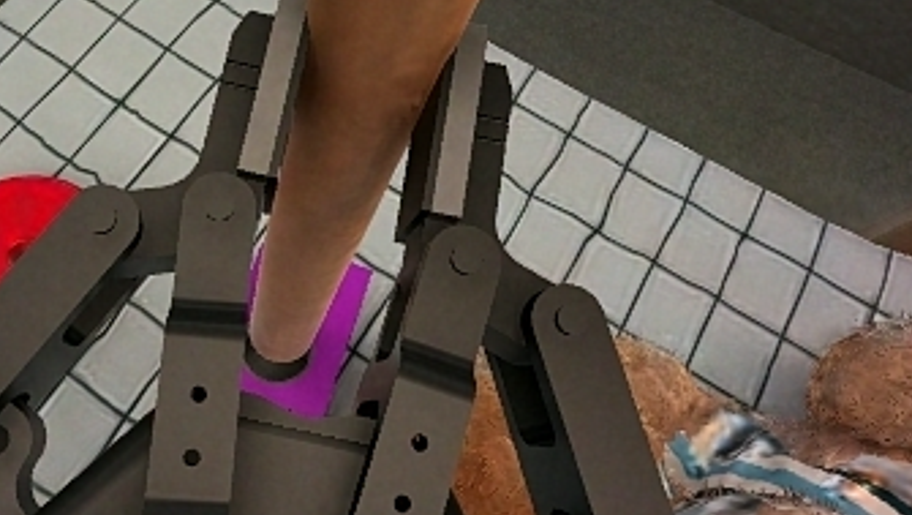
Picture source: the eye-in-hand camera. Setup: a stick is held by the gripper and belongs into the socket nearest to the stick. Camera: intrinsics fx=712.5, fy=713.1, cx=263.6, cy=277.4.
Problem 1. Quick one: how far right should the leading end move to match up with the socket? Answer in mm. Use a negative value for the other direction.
0.0
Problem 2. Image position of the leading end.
(281, 332)
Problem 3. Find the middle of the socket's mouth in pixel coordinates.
(276, 347)
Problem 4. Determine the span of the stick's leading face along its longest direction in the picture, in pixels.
64 px
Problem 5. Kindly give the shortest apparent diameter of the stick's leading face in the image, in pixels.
61 px
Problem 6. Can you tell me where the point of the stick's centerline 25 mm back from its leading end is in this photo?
(286, 313)
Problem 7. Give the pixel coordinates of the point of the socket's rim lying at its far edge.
(285, 316)
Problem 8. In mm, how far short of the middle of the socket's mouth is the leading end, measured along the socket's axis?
Can't tell exactly from this far: about 10 to 43 mm. A closer look would settle it.
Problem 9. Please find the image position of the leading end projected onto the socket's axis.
(280, 332)
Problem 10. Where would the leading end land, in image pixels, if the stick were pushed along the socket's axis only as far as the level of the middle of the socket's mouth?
(276, 346)
